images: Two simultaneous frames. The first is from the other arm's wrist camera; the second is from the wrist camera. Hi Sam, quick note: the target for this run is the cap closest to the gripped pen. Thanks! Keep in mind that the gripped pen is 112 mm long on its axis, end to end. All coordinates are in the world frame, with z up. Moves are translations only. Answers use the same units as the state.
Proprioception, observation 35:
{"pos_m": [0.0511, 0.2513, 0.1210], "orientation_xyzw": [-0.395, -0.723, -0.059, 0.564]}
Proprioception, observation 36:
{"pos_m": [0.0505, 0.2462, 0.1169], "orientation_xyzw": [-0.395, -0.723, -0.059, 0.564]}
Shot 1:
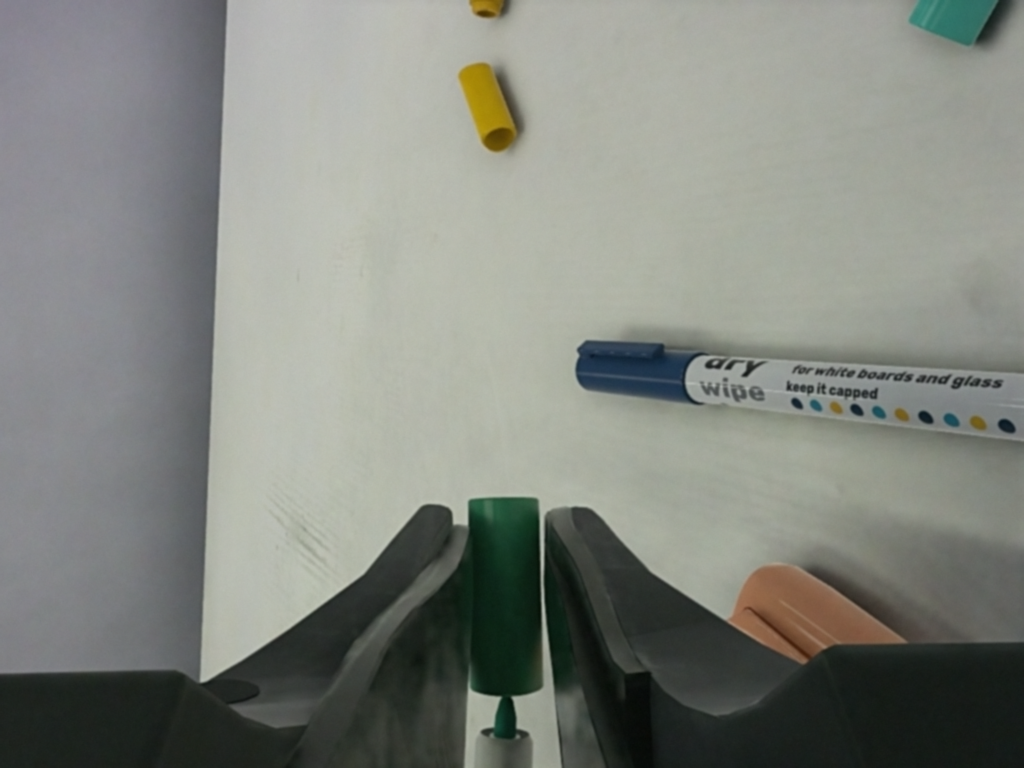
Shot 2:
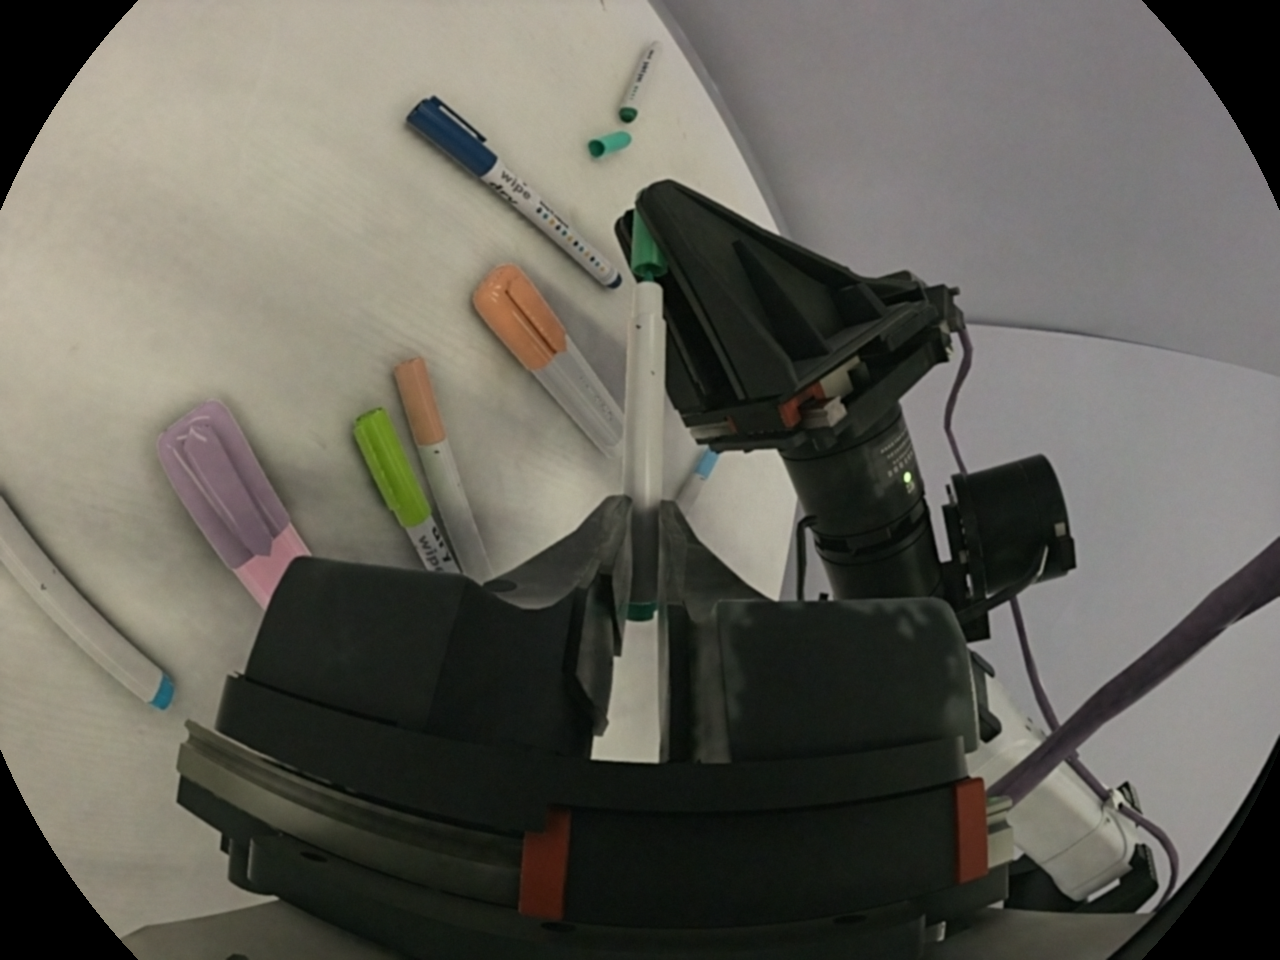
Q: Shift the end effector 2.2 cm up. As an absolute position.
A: [0.0505, 0.2462, 0.1389]
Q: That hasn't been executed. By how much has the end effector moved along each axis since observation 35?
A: [-0.0006, -0.0051, -0.0041]
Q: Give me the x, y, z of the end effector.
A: [0.0505, 0.2462, 0.1169]
